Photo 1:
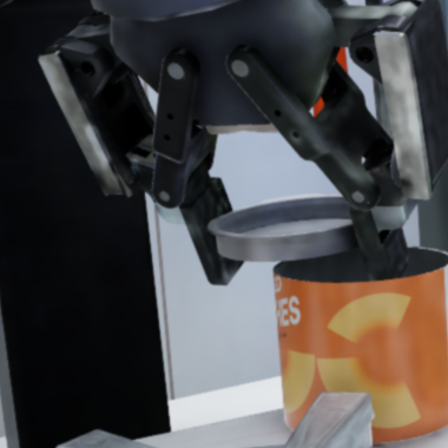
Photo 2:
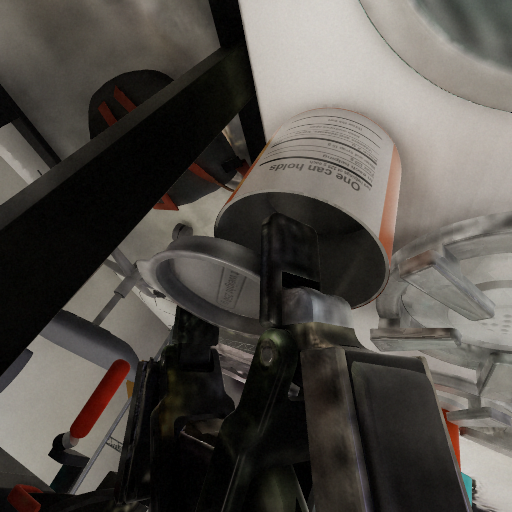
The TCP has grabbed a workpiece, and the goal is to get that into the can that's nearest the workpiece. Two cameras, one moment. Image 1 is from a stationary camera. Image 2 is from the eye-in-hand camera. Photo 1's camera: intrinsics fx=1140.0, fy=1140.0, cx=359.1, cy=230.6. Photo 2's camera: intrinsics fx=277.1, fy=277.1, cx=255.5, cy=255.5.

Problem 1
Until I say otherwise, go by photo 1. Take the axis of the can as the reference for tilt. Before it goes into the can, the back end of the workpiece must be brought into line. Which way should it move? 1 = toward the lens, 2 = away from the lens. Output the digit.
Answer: 2

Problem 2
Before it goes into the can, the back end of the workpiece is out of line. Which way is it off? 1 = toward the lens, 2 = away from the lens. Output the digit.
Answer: 1

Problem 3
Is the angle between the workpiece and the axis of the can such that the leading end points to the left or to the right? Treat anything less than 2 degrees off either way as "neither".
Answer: Right

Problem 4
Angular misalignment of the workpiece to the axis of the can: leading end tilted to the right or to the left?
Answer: Right

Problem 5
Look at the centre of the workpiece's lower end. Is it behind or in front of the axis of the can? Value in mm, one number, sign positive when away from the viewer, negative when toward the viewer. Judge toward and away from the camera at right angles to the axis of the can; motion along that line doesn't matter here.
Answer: 19.3

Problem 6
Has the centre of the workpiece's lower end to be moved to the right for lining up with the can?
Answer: Yes

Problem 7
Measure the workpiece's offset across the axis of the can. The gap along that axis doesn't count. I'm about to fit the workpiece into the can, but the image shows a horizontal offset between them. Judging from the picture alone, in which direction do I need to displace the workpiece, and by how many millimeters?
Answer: Right, 22.5 mm.

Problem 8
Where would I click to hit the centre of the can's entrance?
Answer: [363, 263]

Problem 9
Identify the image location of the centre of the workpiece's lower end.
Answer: [299, 239]

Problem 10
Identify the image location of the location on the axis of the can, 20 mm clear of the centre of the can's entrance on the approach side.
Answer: [360, 208]

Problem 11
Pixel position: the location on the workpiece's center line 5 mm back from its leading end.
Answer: [298, 226]

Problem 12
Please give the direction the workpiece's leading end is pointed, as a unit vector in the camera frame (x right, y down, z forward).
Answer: [0.11, 0.97, 0.22]

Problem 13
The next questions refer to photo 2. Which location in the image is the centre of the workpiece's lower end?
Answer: [231, 283]

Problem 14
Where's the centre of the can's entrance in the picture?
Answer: [293, 261]

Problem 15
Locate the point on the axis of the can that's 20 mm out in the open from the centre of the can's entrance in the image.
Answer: [275, 307]

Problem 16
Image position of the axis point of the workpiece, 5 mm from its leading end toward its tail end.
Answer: [227, 293]

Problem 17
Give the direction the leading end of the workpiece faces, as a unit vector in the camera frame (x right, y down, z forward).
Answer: [0.32, -0.78, 0.54]

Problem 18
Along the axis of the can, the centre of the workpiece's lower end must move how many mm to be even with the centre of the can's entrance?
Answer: 6.8 mm

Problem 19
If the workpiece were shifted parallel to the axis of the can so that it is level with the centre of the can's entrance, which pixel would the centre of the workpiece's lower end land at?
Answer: [237, 271]

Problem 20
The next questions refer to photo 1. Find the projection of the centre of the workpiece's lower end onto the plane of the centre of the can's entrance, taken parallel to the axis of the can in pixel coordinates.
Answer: [300, 257]
